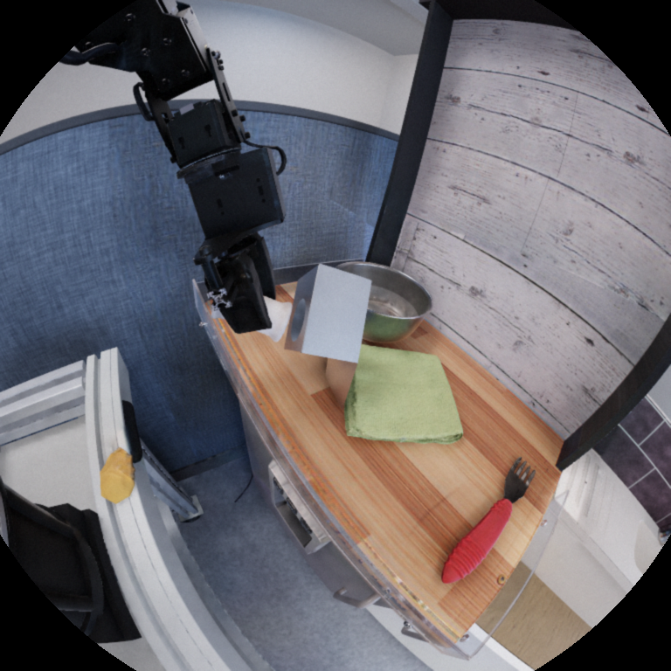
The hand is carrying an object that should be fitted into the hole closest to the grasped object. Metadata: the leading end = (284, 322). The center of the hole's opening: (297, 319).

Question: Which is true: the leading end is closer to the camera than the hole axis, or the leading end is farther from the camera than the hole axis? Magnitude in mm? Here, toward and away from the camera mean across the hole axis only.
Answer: Unclear from this view: probably between 4.0 mm closer and 8.0 mm farther. A closer look or another angle would help.
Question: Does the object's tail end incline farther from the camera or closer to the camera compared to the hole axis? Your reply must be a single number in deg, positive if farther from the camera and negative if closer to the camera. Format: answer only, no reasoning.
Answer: +1
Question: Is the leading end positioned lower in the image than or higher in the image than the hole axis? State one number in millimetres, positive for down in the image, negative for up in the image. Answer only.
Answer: +4.1
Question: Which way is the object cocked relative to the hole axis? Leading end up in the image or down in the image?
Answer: down
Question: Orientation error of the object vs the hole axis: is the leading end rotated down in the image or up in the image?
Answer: down
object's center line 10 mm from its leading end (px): (271, 317)
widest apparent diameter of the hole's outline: 44 px
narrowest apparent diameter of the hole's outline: 11 px
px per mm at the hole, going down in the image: 1.4
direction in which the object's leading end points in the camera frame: [0.87, 0.34, 0.37]
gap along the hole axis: 8.1 mm
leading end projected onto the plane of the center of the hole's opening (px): (294, 325)
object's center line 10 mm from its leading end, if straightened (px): (270, 319)
